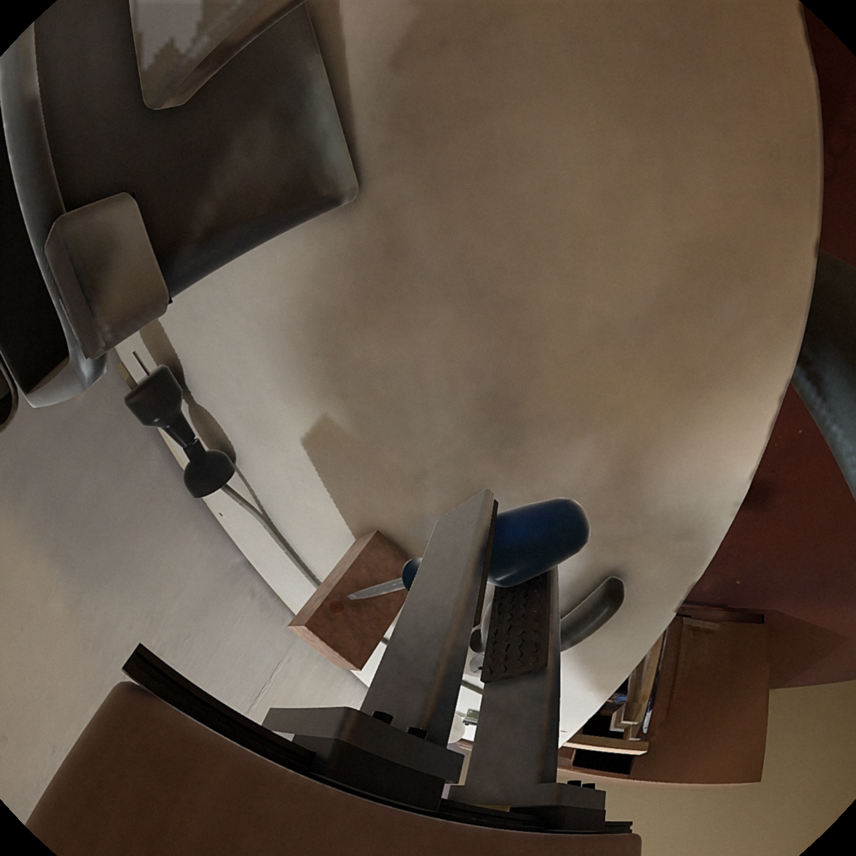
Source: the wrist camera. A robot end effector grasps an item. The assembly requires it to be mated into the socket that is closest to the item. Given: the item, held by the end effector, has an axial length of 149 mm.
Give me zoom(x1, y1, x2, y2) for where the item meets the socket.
zoom(290, 540, 390, 640)
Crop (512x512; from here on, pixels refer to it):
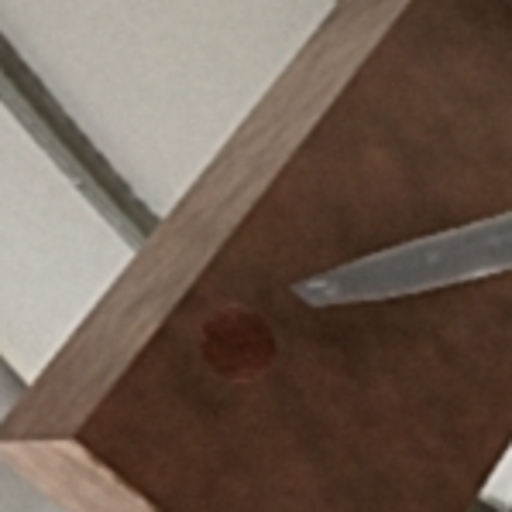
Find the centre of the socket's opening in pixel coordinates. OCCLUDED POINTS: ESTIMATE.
(238, 343)
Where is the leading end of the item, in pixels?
(303, 296)
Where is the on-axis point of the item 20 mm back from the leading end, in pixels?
(392, 272)
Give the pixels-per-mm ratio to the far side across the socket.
8.3
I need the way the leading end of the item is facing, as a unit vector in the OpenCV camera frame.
[-0.61, 0.47, 0.64]
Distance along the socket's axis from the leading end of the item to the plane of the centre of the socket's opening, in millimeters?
1.1 mm
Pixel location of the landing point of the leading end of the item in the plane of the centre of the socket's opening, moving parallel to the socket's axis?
(299, 296)
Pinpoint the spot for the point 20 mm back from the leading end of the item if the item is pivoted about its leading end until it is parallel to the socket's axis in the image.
(387, 278)
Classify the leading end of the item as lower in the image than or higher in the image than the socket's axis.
Higher
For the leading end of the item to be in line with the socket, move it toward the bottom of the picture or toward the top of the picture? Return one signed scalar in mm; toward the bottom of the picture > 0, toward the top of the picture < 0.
4.0
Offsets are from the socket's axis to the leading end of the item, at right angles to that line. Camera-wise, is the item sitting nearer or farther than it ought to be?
farther
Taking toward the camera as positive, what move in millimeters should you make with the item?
8.6 mm
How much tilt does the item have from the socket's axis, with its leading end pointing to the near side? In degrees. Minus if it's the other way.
2
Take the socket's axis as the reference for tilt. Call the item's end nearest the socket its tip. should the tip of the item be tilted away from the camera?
yes
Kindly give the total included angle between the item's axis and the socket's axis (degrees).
3 deg
